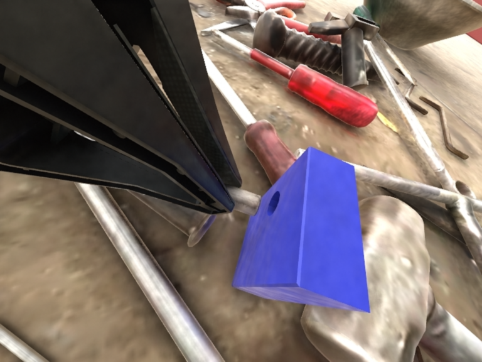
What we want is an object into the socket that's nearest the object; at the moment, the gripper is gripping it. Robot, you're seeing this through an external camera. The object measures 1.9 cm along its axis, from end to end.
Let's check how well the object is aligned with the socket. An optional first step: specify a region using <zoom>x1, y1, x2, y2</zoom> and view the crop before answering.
<zoom>210, 160, 310, 260</zoom>
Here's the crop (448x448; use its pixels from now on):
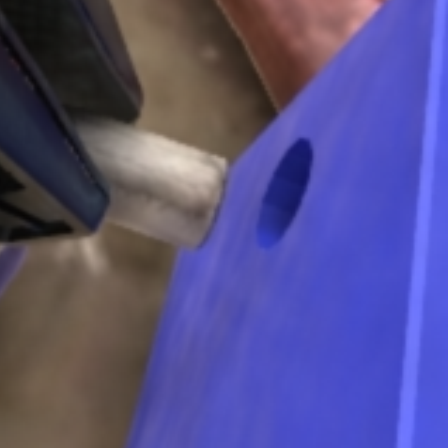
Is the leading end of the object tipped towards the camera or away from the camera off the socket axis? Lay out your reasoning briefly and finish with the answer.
If it were straight, the object would be seen about 77° from end-on
It's seen about 79° from end-on
Its back end leans 79 - 77 = 2° away from the camera, so its leading end points towards the camera
Answer: towards
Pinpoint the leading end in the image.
[213, 206]
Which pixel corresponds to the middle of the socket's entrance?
[283, 193]
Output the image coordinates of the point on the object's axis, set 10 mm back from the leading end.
[120, 172]
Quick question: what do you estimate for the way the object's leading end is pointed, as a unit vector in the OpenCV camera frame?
[0.94, 0.34, 0.05]
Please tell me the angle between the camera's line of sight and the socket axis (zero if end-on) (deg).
72
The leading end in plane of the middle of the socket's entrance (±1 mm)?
no
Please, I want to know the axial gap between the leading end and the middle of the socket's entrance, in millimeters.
5.3
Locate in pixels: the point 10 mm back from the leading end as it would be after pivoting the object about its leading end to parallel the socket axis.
[122, 169]
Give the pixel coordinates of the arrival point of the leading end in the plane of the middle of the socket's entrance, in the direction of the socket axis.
[261, 225]
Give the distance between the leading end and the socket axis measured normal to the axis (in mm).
4.9
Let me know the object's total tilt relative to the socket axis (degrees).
3
